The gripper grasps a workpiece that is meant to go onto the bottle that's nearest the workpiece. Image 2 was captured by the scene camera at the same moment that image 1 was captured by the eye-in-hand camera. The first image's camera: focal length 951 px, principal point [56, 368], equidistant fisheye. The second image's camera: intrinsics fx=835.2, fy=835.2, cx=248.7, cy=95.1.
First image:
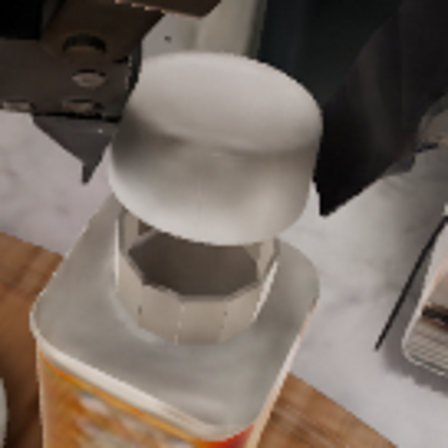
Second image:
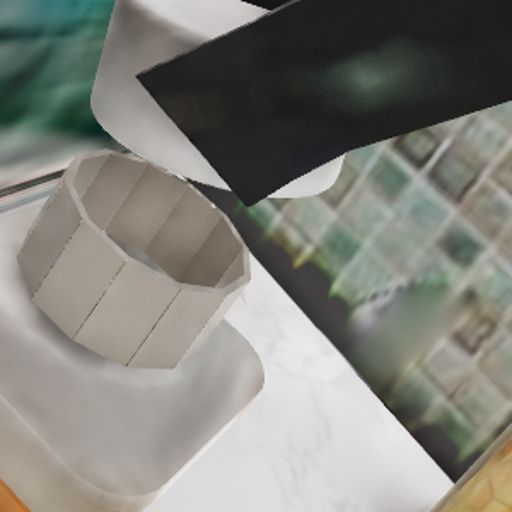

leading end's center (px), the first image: [207, 183]
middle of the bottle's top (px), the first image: [198, 234]
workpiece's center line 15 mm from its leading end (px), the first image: [218, 122]
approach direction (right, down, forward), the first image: [0.01, 0.49, 0.87]
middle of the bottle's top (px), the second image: [162, 217]
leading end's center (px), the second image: [213, 139]
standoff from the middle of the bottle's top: 17.0 mm
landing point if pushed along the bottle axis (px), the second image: [161, 216]
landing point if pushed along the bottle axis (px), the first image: [198, 233]

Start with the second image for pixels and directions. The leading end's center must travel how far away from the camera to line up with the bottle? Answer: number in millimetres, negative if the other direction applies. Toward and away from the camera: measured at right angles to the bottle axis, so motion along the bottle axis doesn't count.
+0.1

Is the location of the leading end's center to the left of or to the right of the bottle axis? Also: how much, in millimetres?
0.2 mm left

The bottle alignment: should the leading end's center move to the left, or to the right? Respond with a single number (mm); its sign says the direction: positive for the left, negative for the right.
-0.2

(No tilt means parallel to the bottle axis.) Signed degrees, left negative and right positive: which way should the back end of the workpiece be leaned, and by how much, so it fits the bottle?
+15°
